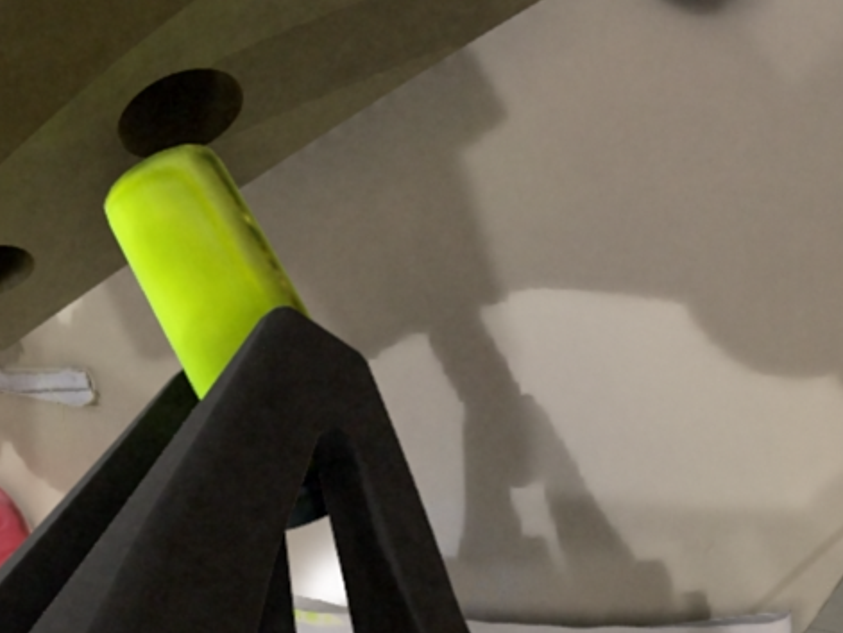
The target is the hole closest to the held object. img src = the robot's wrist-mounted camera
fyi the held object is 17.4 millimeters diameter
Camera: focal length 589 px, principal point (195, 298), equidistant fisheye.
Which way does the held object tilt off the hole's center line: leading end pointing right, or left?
Left

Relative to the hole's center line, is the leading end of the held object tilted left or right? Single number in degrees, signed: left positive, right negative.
6

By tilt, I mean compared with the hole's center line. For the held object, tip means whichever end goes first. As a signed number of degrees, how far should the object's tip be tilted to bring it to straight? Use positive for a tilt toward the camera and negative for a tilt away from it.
-10°

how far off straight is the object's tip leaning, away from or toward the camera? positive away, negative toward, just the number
-10°

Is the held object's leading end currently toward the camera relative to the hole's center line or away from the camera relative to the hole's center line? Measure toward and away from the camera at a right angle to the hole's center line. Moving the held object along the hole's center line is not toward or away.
Away

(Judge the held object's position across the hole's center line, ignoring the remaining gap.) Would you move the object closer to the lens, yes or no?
Yes
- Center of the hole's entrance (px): (181, 116)
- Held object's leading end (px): (157, 178)
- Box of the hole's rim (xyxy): [117, 68, 243, 159]
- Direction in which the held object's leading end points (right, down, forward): [-0.46, -0.87, 0.19]
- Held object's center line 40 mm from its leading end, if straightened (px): (270, 458)
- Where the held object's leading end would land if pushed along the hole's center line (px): (143, 143)
